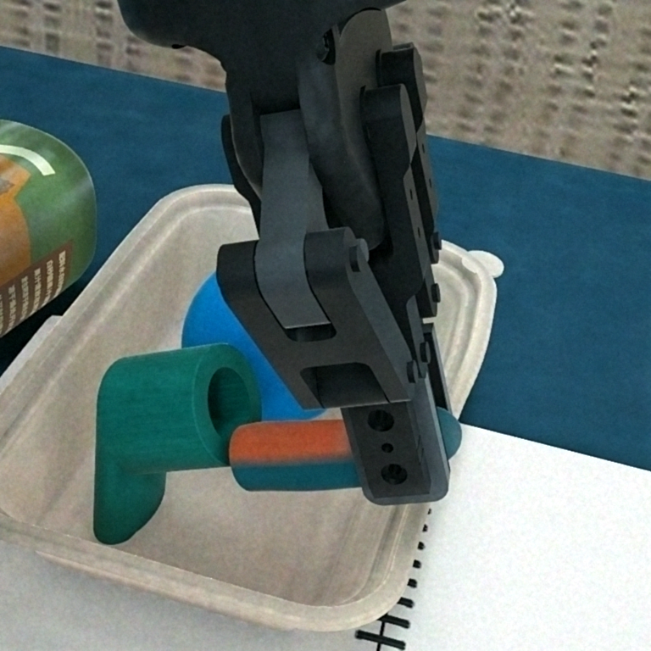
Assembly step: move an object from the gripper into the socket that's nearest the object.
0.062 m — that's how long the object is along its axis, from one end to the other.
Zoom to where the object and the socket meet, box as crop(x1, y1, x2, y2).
crop(70, 290, 420, 640)
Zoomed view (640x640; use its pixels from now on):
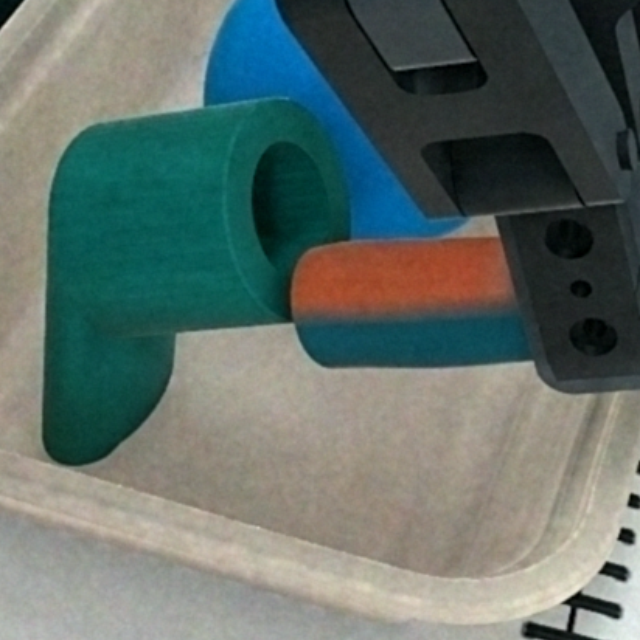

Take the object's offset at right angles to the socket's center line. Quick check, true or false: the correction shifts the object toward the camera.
True

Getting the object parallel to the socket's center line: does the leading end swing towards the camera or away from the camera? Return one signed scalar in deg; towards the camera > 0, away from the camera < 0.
-1
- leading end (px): (323, 306)
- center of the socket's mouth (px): (291, 208)
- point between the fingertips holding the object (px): (619, 293)
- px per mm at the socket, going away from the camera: 3.6
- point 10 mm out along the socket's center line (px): (347, 202)

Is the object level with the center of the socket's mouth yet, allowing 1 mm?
no
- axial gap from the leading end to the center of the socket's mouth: 3.3 mm
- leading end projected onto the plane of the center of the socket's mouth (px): (305, 307)
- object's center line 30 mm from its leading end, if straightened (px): (499, 290)
